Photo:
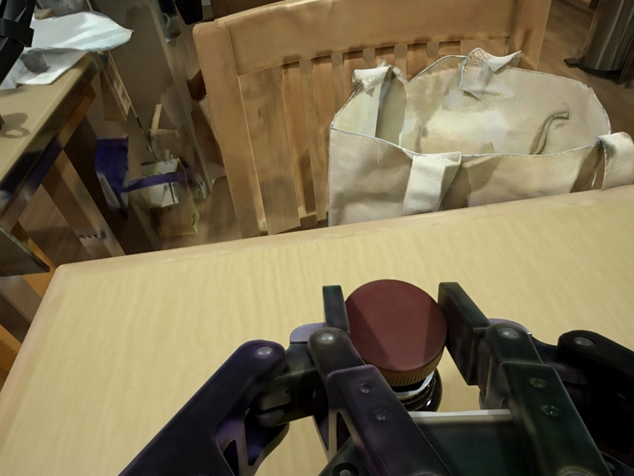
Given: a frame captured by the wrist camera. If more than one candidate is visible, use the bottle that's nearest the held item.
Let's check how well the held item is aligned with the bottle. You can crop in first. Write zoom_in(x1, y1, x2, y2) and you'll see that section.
zoom_in(280, 236, 520, 476)
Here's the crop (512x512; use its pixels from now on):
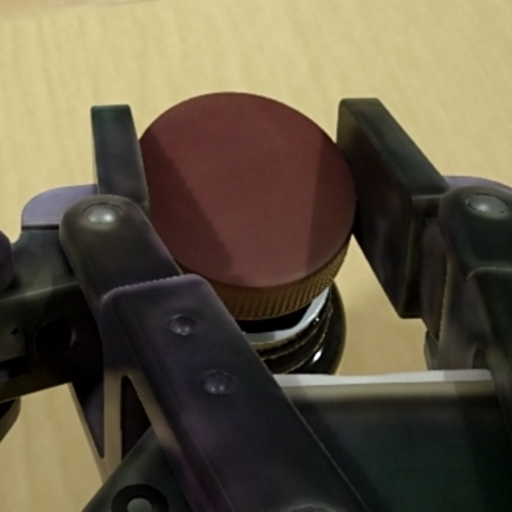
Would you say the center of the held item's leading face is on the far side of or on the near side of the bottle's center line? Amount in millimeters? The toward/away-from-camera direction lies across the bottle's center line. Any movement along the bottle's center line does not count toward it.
5.5 mm to the near side
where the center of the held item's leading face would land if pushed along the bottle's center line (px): (229, 283)
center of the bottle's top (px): (245, 261)
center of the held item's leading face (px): (234, 211)
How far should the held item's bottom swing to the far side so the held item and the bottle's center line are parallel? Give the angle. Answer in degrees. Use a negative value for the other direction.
-1
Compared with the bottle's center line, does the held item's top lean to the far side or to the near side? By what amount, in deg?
1° to the near side
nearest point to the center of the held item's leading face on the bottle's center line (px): (252, 188)
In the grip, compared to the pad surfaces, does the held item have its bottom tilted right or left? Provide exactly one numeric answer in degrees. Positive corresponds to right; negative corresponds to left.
0
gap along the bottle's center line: 27.1 mm
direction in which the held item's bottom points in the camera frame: [0.01, 0.69, 0.73]
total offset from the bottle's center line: 6.2 mm
